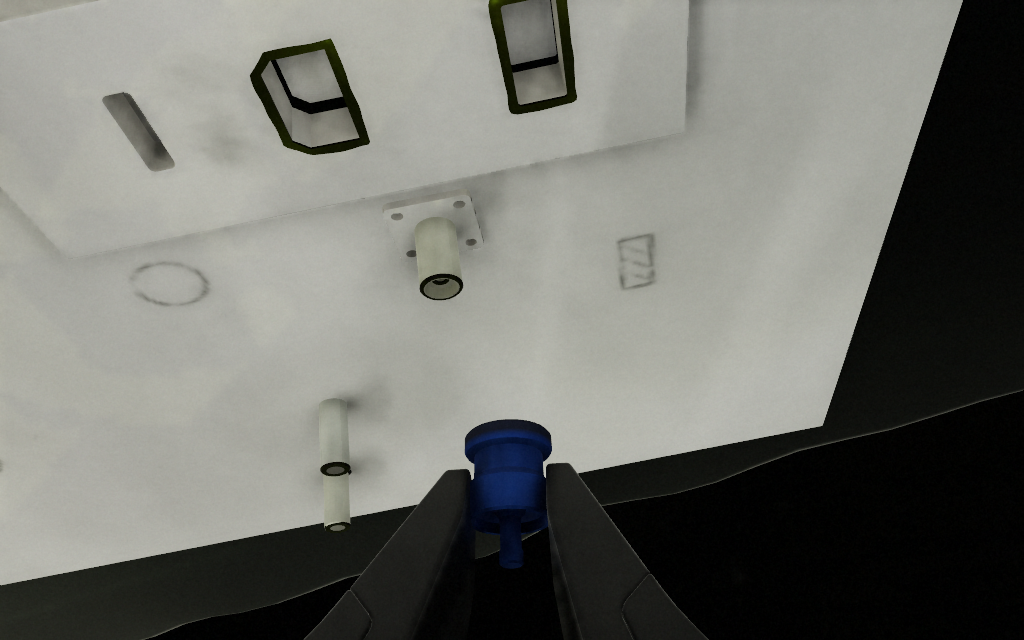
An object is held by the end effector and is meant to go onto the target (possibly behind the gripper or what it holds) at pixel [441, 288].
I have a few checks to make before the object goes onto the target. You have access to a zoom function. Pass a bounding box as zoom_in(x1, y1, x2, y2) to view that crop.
zoom_in(210, 150, 650, 590)
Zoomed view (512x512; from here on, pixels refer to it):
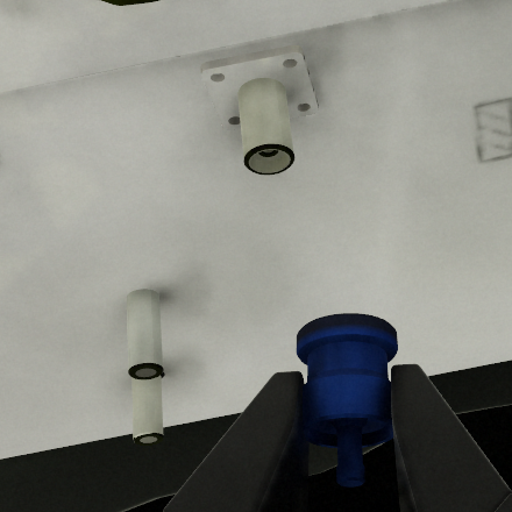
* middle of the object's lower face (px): x=346, y=332
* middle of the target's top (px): x=269, y=161
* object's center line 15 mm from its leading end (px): x=349, y=430
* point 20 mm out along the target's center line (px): x=282, y=262
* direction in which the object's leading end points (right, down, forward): [-0.02, -0.84, 0.54]

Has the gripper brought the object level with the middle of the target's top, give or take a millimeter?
no
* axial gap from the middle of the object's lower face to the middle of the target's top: 35.6 mm
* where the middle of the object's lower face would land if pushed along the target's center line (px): x=316, y=141

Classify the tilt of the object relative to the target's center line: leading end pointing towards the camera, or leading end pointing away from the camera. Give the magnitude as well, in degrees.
1° towards

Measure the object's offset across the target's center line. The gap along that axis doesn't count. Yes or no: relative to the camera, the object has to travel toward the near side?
No

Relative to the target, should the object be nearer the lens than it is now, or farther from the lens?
Farther

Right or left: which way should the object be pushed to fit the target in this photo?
It should be pushed to the left.

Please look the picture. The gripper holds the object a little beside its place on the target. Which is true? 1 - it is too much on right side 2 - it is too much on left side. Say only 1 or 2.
1

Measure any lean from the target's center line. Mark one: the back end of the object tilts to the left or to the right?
left
